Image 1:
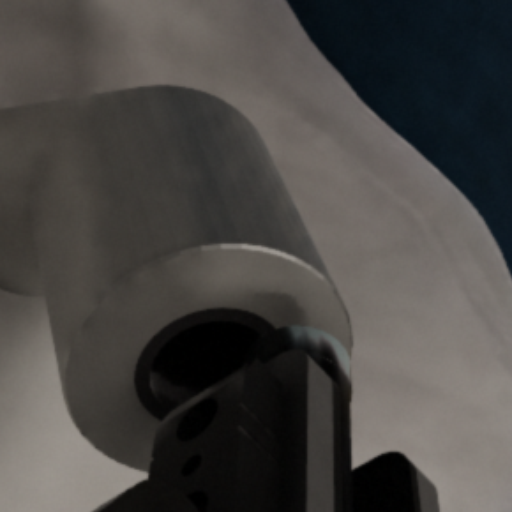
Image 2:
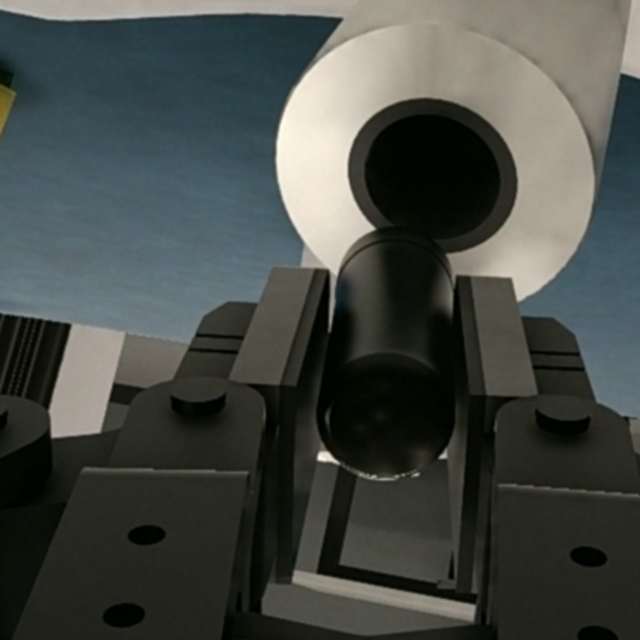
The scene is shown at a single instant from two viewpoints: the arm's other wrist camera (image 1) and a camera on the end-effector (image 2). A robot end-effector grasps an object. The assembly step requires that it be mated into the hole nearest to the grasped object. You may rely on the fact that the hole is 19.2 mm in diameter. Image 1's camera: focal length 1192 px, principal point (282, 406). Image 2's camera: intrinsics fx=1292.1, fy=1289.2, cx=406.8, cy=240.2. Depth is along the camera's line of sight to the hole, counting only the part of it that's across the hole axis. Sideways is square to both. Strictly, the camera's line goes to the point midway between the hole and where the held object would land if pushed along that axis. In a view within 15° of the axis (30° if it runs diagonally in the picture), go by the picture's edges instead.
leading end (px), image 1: (297, 367)
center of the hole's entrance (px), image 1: (211, 371)
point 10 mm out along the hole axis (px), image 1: (225, 413)
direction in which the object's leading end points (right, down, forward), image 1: [0.02, -0.65, 0.76]
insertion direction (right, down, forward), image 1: [-0.25, -0.65, 0.72]
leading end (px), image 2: (395, 280)
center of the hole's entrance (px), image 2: (431, 178)
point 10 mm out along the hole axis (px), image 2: (416, 211)
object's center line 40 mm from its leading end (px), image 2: (386, 404)
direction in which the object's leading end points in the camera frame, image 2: [0.02, -0.31, 0.95]
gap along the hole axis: 8.4 mm
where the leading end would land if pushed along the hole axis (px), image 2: (408, 251)
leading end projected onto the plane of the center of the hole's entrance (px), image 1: (282, 333)

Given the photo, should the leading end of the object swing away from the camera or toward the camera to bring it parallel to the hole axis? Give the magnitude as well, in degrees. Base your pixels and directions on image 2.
toward, 14.4 deg

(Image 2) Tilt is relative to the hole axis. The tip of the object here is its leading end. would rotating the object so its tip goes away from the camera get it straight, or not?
no

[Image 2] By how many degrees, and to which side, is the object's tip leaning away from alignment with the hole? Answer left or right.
6.3 degrees, left

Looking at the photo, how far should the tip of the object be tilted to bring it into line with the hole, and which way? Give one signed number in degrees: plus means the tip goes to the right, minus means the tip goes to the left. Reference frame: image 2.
6.3°

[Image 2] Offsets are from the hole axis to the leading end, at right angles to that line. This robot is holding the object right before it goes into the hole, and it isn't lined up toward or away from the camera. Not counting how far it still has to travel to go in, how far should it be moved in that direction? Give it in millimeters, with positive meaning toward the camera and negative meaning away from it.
+12.4 mm

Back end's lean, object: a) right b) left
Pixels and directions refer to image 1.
b

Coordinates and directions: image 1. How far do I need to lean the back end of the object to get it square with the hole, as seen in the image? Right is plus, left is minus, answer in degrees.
14.8°
